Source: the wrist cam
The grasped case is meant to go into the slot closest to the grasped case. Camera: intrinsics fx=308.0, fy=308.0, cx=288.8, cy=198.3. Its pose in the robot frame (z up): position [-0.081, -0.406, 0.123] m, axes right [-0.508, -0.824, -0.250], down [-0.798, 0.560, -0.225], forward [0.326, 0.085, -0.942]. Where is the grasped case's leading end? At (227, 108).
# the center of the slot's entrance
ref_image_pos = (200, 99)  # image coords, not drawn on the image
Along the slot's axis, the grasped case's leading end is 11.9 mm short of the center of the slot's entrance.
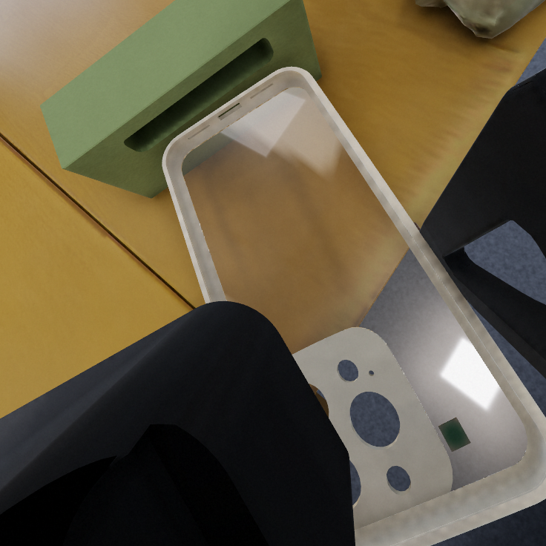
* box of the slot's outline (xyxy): [120, 35, 276, 154]
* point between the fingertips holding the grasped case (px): (328, 309)
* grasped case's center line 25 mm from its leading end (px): (248, 150)
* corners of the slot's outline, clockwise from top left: (120, 143), (266, 35), (276, 56), (142, 154)
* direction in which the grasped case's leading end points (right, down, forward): [-0.42, -0.81, 0.40]
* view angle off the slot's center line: 47.9°
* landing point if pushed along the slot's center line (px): (216, 90)
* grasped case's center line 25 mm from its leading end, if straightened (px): (254, 150)

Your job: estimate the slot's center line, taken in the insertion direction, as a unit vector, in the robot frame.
[1.00, 0.00, 0.00]

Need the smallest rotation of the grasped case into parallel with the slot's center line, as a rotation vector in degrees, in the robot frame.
[0, -5, 4]

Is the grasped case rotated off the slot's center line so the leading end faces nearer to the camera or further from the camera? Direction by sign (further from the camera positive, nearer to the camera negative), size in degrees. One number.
4.6

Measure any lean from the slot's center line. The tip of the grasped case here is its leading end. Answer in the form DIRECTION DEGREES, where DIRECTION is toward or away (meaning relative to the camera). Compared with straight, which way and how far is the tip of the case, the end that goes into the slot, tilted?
away 4.6

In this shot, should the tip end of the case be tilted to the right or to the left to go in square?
It should be tilted to the left.

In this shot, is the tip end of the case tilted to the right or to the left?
It's tilted to the right.

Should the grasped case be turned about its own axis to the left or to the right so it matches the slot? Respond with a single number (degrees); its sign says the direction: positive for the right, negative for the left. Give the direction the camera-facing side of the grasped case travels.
1.3

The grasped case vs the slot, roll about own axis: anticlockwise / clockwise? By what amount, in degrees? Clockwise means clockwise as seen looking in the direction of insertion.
anticlockwise, 1.3°

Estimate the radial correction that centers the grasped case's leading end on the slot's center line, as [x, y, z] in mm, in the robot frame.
[0.0, 8.2, 1.6]

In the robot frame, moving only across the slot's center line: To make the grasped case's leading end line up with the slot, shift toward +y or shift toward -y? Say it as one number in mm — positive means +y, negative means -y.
8.2
